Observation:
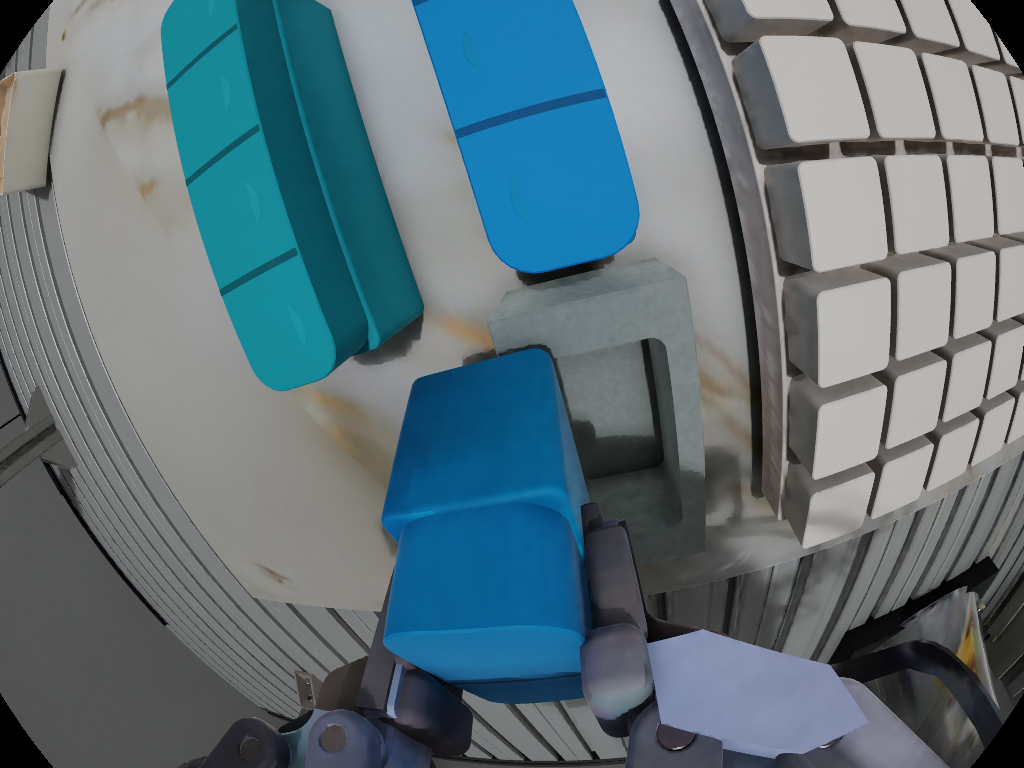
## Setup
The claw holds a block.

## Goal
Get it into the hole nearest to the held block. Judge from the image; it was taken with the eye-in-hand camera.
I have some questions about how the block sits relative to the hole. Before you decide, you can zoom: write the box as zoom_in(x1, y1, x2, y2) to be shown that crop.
zoom_in(270, 218, 820, 768)
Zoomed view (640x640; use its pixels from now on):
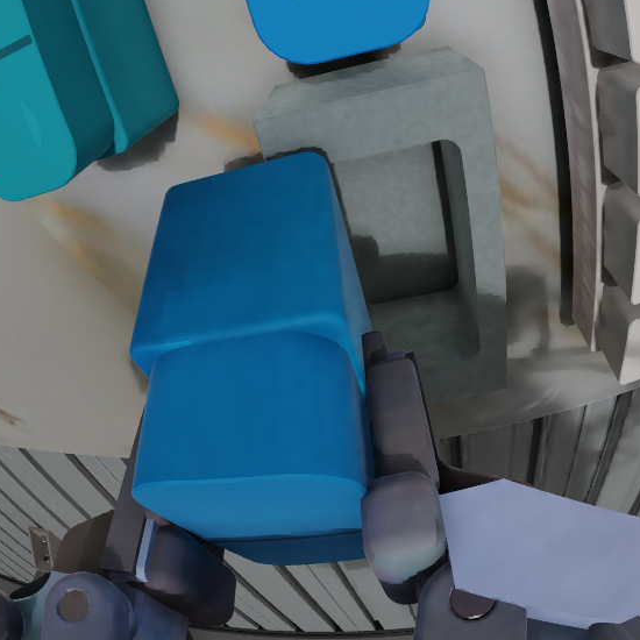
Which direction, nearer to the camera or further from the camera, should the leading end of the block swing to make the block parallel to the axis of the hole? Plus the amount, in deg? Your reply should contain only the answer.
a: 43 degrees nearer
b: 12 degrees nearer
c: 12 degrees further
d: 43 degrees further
c
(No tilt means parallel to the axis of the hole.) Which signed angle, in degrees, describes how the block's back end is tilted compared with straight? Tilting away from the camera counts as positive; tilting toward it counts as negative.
+12°
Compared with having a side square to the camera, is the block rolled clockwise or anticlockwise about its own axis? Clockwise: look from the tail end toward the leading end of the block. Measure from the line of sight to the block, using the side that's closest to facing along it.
anticlockwise
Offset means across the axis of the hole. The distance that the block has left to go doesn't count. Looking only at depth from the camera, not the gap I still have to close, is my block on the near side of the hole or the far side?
It's on the near side.
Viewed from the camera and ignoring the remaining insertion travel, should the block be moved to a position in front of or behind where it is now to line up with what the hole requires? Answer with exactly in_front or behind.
behind
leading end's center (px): [285, 282]
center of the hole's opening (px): [407, 276]
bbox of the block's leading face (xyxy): [158, 146, 376, 366]
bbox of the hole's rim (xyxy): [306, 136, 480, 377]
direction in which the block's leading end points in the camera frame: [-0.01, -0.60, 0.80]
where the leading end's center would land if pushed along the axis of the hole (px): [289, 259]
